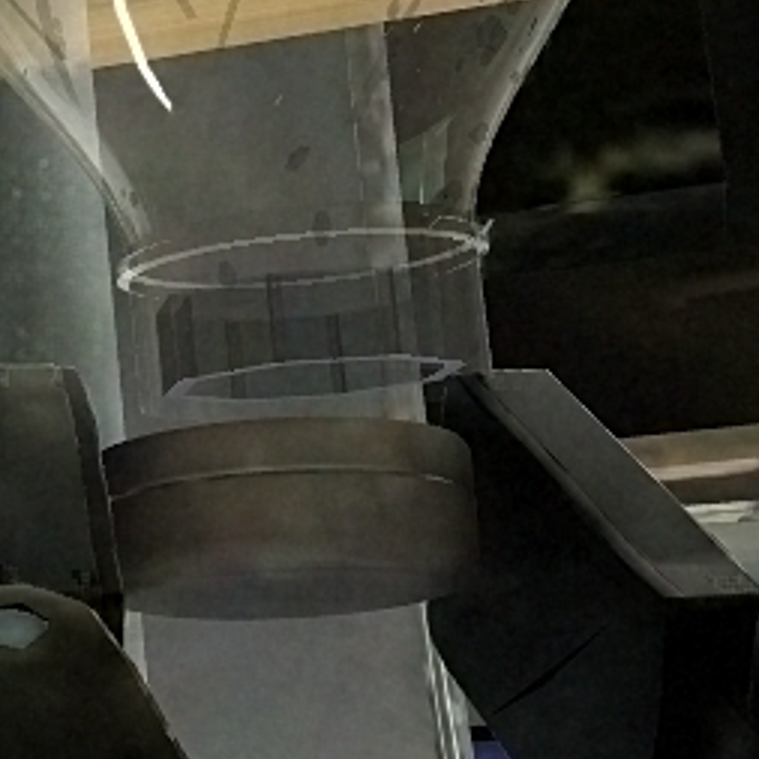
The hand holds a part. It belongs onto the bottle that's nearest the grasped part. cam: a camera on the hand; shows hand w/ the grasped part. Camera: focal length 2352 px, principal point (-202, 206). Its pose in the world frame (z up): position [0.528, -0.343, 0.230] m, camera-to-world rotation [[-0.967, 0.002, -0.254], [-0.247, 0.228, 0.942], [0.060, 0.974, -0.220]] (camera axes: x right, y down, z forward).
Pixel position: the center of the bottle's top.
(312, 380)
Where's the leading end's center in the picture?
(273, 457)
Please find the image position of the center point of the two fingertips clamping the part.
(254, 487)
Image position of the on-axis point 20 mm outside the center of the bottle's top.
(344, 673)
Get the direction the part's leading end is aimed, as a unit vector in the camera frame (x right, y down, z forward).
[-0.02, -0.95, 0.31]
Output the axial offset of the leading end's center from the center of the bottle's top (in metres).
0.005 m
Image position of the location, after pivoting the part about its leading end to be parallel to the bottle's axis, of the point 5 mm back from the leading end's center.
(280, 529)
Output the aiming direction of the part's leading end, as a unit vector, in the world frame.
[-0.06, 0.08, -1.00]
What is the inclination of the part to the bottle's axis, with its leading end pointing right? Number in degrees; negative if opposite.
1
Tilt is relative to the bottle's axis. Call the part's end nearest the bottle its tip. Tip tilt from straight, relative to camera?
6° away from the camera.
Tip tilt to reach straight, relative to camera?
6° toward the camera.
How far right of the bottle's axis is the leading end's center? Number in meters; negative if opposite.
-0.003
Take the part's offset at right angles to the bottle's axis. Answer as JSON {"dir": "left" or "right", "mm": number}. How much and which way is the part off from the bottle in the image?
{"dir": "left", "mm": 3}
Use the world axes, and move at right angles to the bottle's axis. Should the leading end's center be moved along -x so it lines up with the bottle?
yes
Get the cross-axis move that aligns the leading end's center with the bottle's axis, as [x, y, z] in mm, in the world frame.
[-2.8, -1.7, 0.0]
